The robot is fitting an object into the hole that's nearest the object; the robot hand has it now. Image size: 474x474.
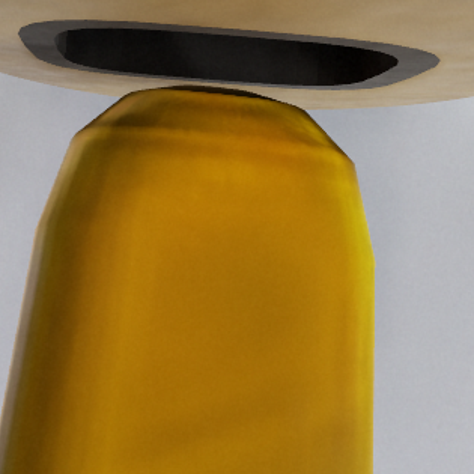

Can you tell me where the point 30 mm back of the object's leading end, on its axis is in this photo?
(185, 439)
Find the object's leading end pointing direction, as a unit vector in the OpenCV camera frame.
[0.12, -0.95, 0.28]
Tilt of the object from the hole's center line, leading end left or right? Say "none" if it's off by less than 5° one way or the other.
none
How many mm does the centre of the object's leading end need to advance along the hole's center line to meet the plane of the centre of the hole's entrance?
3.4 mm
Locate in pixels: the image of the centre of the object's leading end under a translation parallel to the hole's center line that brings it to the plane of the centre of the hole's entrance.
(218, 61)
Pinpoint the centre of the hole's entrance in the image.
(217, 61)
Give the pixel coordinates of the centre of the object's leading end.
(215, 97)
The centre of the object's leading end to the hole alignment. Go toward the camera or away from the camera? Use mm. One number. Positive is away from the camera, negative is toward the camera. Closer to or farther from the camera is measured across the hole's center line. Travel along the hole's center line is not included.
-0.3
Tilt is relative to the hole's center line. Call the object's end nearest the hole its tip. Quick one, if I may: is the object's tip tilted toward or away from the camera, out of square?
Away
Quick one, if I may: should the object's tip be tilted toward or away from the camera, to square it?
Toward
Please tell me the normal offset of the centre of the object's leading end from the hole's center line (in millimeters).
0.3 mm
